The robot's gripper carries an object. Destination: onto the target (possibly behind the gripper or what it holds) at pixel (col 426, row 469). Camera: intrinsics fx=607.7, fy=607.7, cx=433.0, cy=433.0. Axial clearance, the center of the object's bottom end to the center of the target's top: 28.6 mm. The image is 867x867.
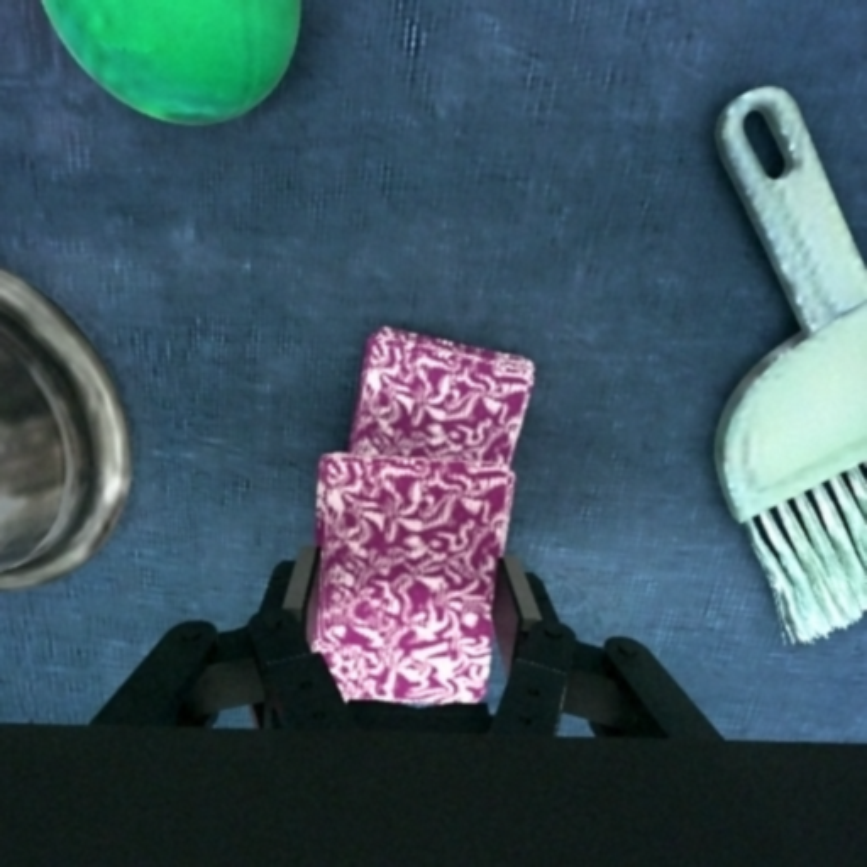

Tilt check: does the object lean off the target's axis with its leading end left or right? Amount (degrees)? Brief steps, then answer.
Leading end at [406, 580]
10 mm back along its center line: [408, 596]
If it were straight, that would be at [404, 597]
The difference has a component of 3.5 px right
At about 3.13 px/mm, that's 3.5 / 3.13 = 1.1 mm
Its tail end leans asin(1.1 / 10) = 6° that way, so its leading end points left
So: 6° left
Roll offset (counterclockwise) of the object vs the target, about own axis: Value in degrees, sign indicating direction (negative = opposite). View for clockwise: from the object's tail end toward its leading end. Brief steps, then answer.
Across its leading end, its midline runs from [317, 576] to [493, 584]
Matched to the target, that would run from [318, 567] to [491, 593]
So it's rolled about 7° counterclockwise
So: 7
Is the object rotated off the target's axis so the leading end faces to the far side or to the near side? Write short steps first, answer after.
Leading end at [406, 580]
10 mm back along its center line: [408, 596]
If it were straight, that would be at [404, 597]
The difference has a component of 0.9 px to the near side
At about 2.72 px/mm, that's 0.9 / 2.72 = 0.3 mm
Its tail end leans asin(0.3 / 10) = 2° that way, so its leading end points to the far side
So: Far side
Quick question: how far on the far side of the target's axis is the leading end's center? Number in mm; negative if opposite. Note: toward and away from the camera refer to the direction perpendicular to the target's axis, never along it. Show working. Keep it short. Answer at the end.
Leading end at [406, 580], target at [426, 469]
Gap along the axis ≈ 28.6 mm
Pushed straight on, it lands at [412, 540]
Its miss has a component of 71.4 px to the far side
Scale that way ≈ 2.46 px/mm
Offset = 71.4 / 2.46 = 29.0 mm
So: 29.0
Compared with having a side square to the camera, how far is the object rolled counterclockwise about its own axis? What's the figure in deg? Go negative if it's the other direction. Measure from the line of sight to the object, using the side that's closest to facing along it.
-8
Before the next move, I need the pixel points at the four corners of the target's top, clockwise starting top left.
[368, 335], [535, 372], [476, 588], [328, 557]
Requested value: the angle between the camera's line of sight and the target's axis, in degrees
21
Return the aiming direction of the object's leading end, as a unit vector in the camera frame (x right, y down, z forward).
[-0.08, -0.29, 0.95]
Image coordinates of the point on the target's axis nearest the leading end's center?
[422, 502]
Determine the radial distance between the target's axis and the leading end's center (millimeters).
29.1
